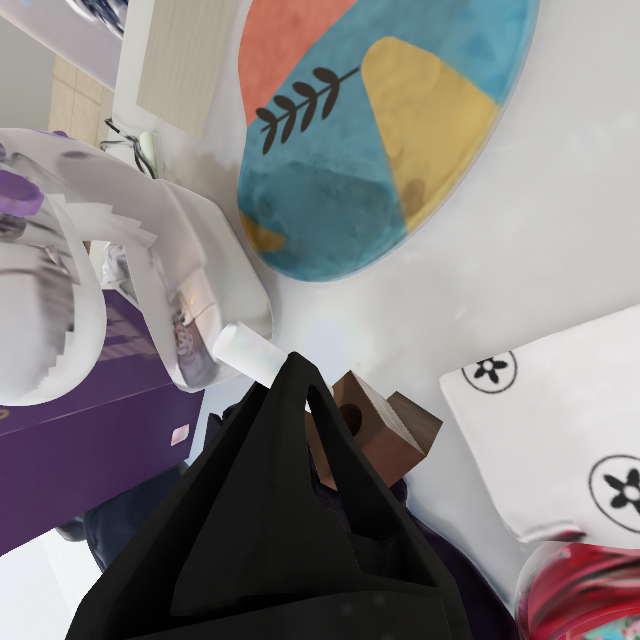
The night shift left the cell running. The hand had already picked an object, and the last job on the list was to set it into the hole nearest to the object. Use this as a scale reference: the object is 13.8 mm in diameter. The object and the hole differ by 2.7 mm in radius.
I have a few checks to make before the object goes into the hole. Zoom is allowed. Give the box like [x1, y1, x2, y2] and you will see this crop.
[240, 300, 450, 510]
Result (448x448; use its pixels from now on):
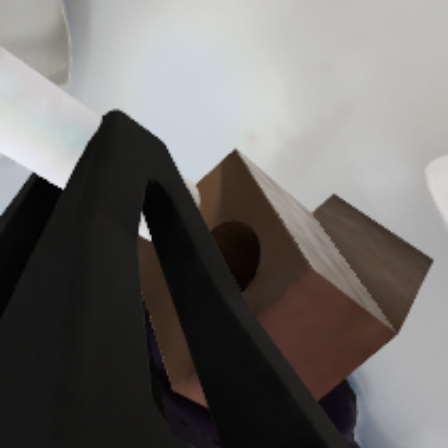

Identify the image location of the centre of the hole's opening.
(224, 260)

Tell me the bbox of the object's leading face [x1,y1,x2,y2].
[146, 179, 200, 245]

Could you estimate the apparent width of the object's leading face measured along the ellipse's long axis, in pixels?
72

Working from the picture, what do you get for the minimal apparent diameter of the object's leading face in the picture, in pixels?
47

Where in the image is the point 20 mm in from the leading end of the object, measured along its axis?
(103, 166)

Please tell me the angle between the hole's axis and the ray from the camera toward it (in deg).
43.8

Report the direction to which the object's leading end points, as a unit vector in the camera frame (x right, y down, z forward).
[0.64, 0.56, 0.53]

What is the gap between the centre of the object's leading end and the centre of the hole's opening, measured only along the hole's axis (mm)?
25

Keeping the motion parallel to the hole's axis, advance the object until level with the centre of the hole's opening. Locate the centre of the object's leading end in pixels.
(245, 263)

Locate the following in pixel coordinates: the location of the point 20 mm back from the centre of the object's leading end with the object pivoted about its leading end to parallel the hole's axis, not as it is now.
(103, 162)

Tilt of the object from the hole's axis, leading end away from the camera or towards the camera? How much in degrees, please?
1.2° away

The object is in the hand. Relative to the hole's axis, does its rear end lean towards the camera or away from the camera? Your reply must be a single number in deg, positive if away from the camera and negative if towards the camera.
-1.2

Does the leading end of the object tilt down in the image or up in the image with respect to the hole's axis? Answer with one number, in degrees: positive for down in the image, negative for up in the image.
-1.7

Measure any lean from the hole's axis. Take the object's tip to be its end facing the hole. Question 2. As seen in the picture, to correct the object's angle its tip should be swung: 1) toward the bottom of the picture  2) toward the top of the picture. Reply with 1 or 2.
1

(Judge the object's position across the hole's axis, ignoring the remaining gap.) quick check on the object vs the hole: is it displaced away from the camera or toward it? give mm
toward the camera, 6 mm

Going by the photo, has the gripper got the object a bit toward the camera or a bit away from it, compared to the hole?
A bit toward the camera, 6 mm.
